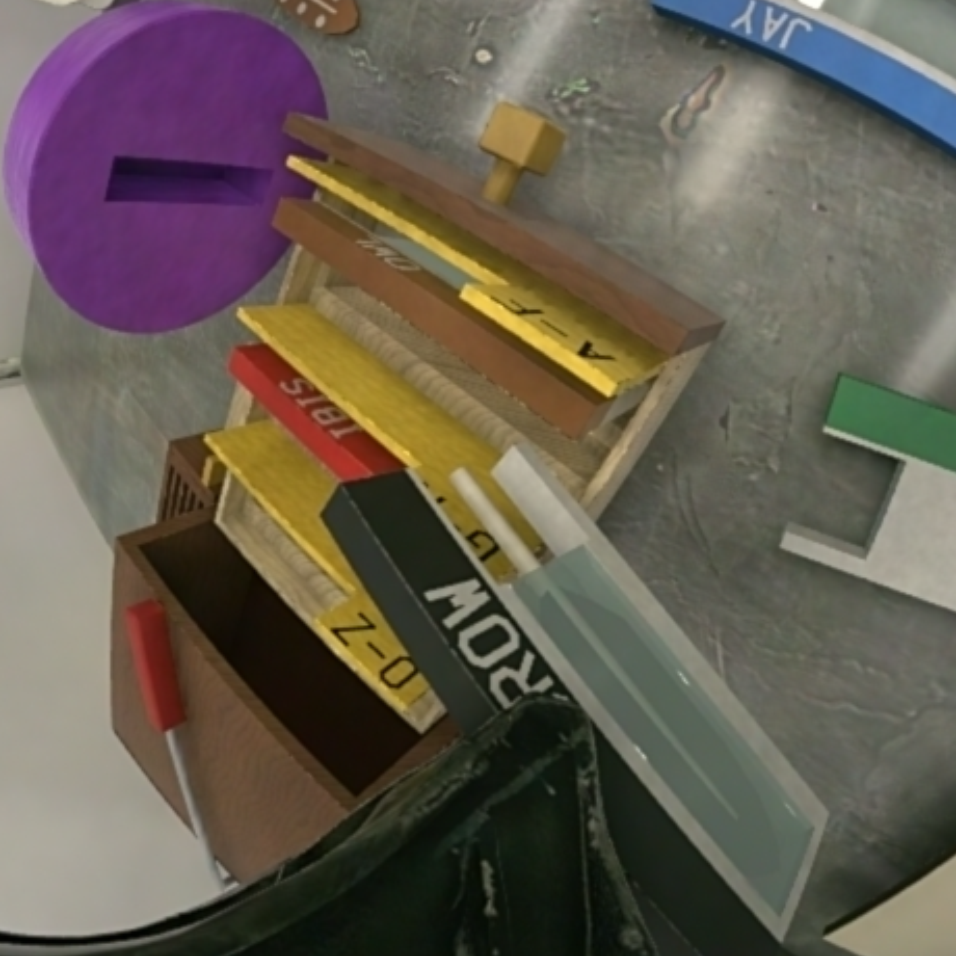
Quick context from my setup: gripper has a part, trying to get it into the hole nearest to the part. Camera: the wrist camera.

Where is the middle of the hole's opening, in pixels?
(194, 182)

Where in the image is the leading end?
(436, 474)

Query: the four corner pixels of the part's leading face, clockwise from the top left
(338, 481), (527, 441), (504, 468), (317, 515)

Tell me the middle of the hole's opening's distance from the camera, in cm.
23.9 cm

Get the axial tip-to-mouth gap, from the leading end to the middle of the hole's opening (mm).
144.4

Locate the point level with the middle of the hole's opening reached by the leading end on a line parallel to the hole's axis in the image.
(161, 236)

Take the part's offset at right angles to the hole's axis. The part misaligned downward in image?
Yes

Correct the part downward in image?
No

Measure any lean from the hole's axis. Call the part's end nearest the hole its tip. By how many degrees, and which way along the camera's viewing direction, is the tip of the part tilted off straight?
3° away from the camera

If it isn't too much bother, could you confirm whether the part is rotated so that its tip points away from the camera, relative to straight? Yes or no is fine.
Yes

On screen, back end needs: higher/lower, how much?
Higher, 13°
